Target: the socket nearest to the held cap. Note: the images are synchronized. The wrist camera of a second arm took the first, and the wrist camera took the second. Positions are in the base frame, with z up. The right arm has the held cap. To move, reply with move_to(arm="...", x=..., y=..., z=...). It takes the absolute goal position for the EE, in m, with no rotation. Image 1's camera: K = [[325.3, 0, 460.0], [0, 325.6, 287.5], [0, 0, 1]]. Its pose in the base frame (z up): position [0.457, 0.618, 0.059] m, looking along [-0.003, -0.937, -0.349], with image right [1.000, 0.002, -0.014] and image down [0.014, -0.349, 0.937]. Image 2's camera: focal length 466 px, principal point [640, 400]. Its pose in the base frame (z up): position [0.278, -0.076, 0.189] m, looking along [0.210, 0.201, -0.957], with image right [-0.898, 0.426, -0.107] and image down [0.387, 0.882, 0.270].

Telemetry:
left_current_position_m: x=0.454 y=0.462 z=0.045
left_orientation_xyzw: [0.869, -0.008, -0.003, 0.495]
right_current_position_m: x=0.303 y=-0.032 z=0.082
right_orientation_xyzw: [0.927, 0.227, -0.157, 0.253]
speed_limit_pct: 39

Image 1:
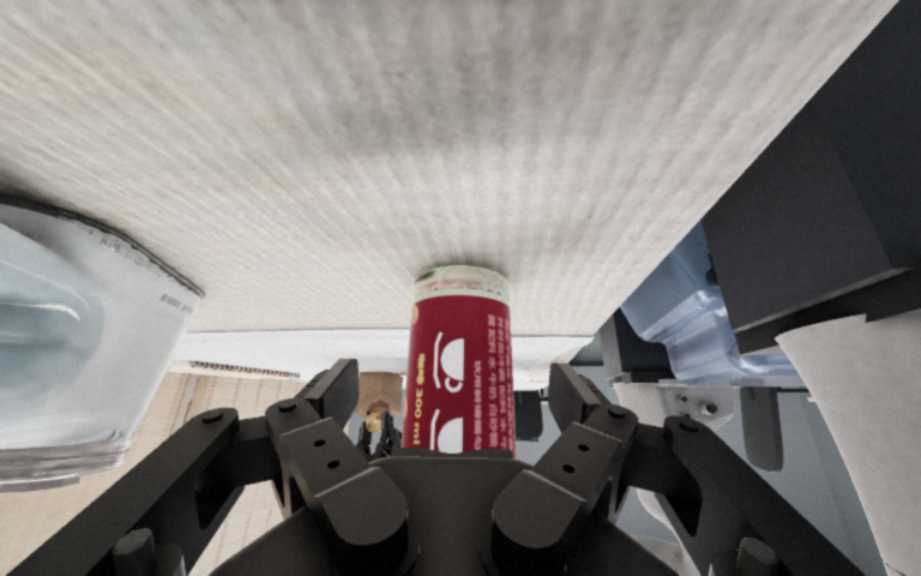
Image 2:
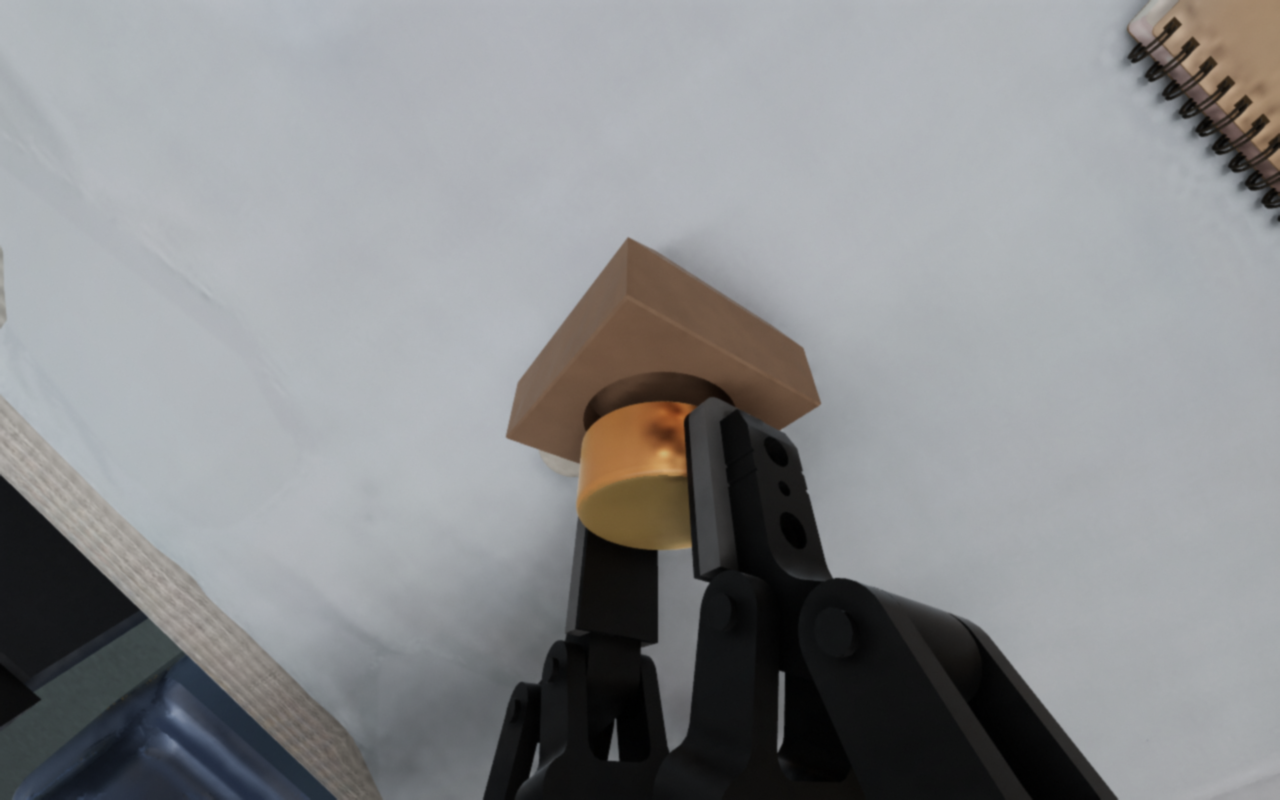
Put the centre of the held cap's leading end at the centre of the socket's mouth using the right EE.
move_to(arm="right", x=0.302, y=-0.037, z=0.074)
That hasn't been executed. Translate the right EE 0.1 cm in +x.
move_to(arm="right", x=0.304, y=-0.032, z=0.082)
